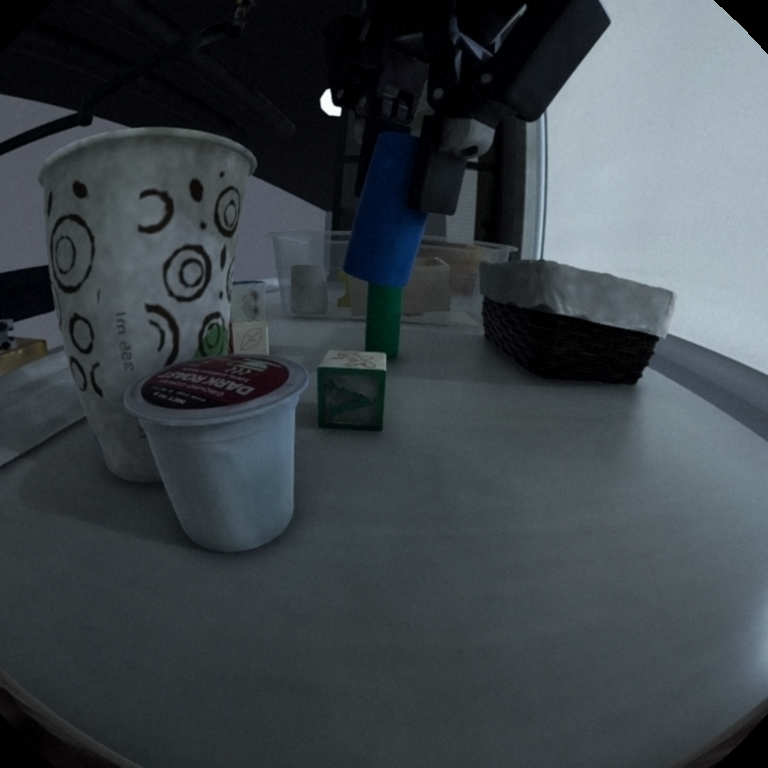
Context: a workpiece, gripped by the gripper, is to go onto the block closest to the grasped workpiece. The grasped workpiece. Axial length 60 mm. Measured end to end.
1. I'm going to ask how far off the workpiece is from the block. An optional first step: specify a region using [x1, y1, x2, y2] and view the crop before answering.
[190, 90, 550, 450]
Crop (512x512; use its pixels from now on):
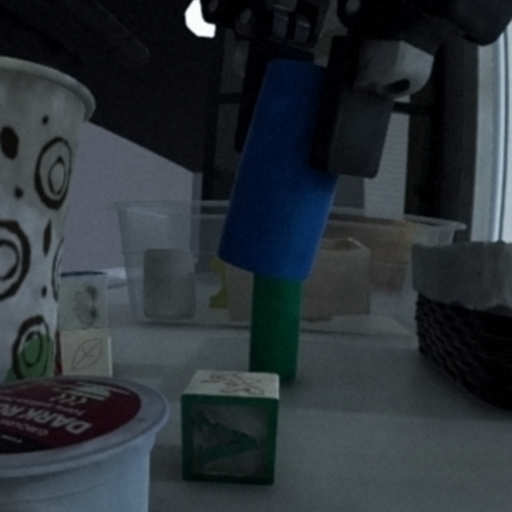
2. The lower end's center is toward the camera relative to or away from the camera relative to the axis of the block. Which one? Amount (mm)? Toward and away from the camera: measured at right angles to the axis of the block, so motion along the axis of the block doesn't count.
Toward, 6.2 mm
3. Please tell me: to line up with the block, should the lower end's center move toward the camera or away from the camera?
Away
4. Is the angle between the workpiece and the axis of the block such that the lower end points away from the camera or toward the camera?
Away
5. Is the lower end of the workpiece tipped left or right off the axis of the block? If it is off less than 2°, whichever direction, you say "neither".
Left
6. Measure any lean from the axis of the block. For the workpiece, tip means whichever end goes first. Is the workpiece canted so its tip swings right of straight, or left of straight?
Left
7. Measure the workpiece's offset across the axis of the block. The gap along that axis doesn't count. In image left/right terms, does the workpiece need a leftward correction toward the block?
Yes
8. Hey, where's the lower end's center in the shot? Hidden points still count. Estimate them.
(262, 265)
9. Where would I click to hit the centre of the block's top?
(233, 382)
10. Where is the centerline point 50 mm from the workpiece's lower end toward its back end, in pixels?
(307, 106)
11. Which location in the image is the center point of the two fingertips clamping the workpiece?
(302, 164)
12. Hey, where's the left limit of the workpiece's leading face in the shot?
(215, 254)
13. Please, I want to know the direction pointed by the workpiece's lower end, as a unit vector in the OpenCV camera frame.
[-0.26, 0.85, 0.46]
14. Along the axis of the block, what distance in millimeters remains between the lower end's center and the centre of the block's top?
38.8 mm
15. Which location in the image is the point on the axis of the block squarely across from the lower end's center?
(238, 263)
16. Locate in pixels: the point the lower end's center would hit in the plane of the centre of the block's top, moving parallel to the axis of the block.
(256, 388)
